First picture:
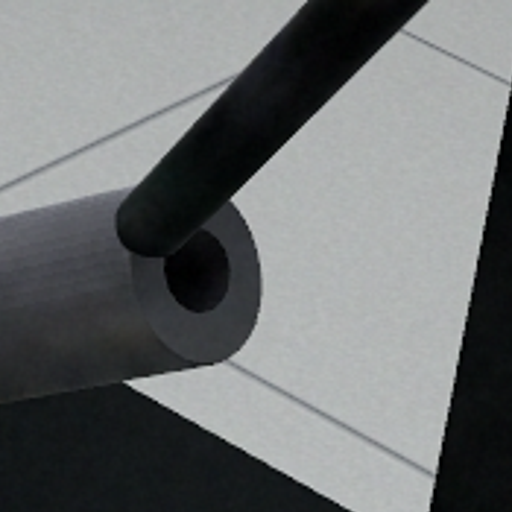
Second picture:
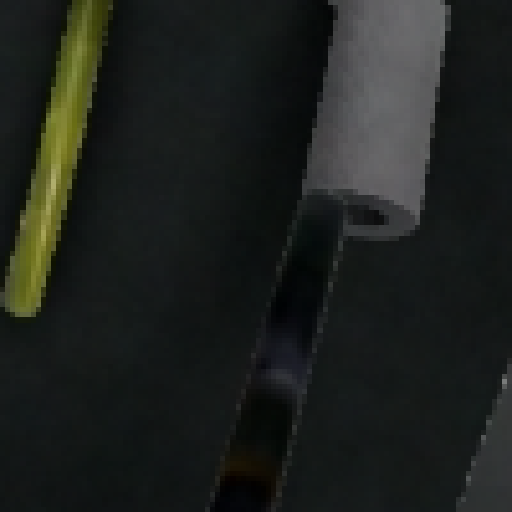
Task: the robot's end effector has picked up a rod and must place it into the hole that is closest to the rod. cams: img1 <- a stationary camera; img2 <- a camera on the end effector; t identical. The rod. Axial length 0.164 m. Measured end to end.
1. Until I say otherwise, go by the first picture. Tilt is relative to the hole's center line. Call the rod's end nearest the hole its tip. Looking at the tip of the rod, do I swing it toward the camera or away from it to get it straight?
Toward

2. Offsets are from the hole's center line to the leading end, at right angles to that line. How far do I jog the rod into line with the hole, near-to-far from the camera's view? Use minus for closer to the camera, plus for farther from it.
+8.0 mm

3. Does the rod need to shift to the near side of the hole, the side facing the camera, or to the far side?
far

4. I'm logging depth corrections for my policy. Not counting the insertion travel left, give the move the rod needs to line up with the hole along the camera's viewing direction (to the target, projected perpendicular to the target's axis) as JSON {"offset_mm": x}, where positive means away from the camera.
{"offset_mm": 8.0}

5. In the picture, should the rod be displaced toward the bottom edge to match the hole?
Yes

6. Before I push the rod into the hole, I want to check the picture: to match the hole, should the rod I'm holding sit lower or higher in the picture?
lower

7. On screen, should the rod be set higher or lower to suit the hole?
lower

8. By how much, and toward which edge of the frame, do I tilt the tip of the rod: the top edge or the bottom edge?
19.1° toward the top edge
